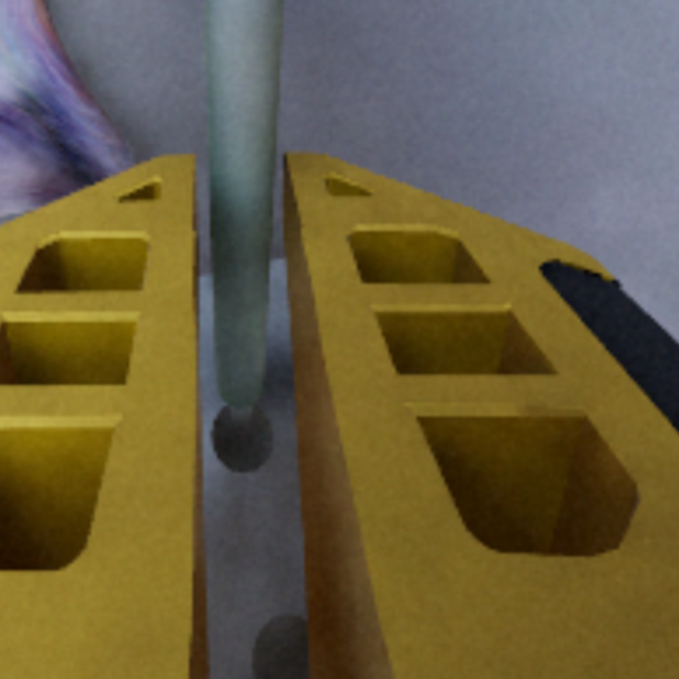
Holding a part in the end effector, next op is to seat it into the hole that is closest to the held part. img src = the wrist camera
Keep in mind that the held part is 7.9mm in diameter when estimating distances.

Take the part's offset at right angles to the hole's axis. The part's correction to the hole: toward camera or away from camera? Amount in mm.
Toward camera, 7.4 mm.

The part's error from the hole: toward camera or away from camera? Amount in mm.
Away from camera, 7.4 mm.

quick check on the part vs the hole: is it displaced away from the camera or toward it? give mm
away from the camera, 7.4 mm

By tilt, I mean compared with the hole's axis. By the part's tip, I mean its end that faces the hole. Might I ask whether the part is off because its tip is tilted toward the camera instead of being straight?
No

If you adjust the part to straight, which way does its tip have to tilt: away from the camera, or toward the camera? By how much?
Toward the camera, 4 degrees
